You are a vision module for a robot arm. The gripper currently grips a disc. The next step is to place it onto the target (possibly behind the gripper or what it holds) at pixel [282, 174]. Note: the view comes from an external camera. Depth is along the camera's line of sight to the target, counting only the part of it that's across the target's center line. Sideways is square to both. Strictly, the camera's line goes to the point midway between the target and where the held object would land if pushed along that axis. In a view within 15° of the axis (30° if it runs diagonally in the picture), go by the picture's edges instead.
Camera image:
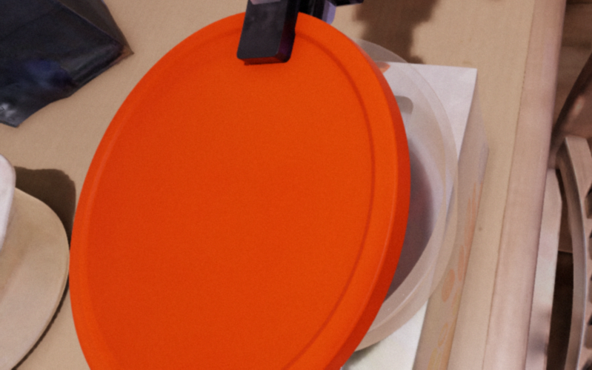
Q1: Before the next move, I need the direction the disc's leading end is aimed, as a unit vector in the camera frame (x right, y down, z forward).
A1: [0.46, 0.31, 0.83]
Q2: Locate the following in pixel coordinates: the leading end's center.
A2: (224, 200)
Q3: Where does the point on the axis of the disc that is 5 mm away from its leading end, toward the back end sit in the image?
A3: (215, 198)
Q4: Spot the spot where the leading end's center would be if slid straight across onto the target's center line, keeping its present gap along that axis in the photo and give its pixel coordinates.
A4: (261, 155)
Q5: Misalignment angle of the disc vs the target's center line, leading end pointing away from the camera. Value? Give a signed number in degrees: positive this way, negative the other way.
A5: -7
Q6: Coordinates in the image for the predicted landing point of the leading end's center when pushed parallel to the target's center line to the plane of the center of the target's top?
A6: (249, 216)
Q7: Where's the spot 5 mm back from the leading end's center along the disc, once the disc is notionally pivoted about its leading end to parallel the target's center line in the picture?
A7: (218, 196)
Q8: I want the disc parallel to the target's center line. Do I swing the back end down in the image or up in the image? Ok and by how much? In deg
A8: up, 13°
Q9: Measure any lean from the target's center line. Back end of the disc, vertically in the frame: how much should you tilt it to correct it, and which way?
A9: 13°, up
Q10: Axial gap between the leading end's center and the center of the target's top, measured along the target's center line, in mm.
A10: 20.2 mm
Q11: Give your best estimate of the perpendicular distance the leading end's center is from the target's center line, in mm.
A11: 22.2 mm
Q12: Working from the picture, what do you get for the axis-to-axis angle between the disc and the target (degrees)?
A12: 15°
